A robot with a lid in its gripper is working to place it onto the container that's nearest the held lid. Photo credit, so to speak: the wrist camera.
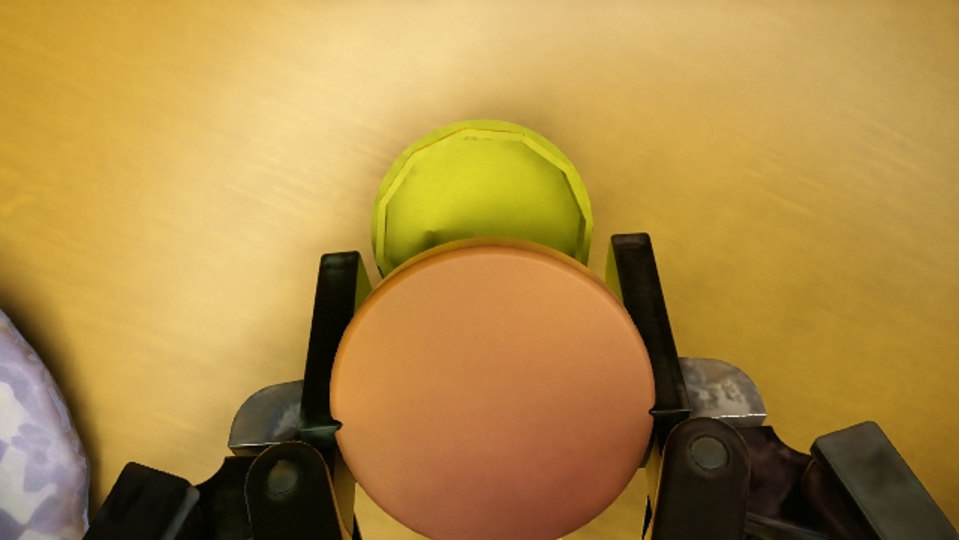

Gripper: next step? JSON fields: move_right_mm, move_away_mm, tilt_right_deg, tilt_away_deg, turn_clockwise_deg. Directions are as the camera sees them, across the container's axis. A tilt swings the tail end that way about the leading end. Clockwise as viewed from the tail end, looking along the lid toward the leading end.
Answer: {"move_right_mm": 4.5, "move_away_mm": -17.7, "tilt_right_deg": 5, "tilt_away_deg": 2, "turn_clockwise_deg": 0}
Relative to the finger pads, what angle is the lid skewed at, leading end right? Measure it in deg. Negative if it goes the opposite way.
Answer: +1
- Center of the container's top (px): [484, 239]
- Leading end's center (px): [492, 385]
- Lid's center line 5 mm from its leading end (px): [491, 397]
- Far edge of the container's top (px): [506, 340]
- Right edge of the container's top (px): [591, 215]
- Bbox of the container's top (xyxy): [375, 129, 592, 343]
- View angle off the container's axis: 12°
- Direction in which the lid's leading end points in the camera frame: [0.04, -0.22, 0.97]
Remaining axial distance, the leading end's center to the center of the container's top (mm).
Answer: Hard to tell when looking along the axis: roughly 27 to 43 mm. A look from the side would help.
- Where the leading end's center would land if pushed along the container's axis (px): [481, 325]
